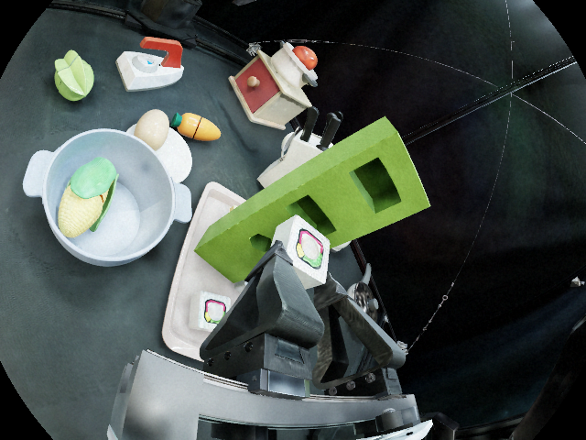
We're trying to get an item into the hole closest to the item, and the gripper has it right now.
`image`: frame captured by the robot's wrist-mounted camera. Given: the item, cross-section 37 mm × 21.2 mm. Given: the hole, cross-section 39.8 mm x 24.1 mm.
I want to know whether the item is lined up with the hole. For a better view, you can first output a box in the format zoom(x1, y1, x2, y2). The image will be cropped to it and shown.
zoom(230, 160, 360, 290)
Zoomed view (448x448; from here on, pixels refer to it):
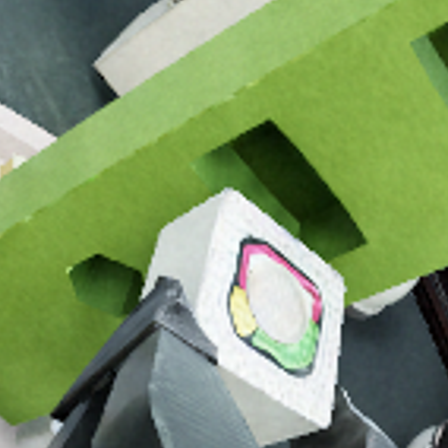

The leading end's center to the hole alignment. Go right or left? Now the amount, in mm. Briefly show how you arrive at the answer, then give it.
Leading end at (256, 250), hole at (281, 203)
Gap along the axis ≈ 13.5 mm
Pushed straight in, it lands at (264, 210)
Its miss has a component of 15.1 px left
Scale that way ≈ 4.4 px/mm
Offset = 15.1 / 4.4 = 3.4 mm
So: 3.4 mm right

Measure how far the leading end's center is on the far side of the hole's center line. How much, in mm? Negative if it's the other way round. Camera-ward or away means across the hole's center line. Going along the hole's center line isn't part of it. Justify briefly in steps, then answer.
Leading end at (256, 250), hole at (281, 203)
Gap along the axis ≈ 13.5 mm
Pushed straight in, it lands at (264, 210)
Its miss has a component of 10.0 px away from the camera
Scale that way ≈ 3.38 px/mm
Offset = 10.0 / 3.38 = 3.0 mm
So: 3.0

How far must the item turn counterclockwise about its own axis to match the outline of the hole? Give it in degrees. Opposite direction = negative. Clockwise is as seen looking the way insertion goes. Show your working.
Across its leading end, its midline runs from (195, 203) to (311, 293)
Matched to the hole, that would run from (202, 199) to (303, 296)
So it's rolled about 7° counterclockwise
So: -7

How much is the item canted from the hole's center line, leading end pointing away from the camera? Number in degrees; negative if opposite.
-8

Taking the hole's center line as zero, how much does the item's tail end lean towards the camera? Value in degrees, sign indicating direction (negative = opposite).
-8
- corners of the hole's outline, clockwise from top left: (185, 164), (272, 116), (372, 241), (288, 278)
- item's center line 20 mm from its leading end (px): (241, 327)
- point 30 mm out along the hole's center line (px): (263, 300)
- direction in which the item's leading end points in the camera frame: [0.18, -0.73, 0.66]
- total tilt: 8 degrees
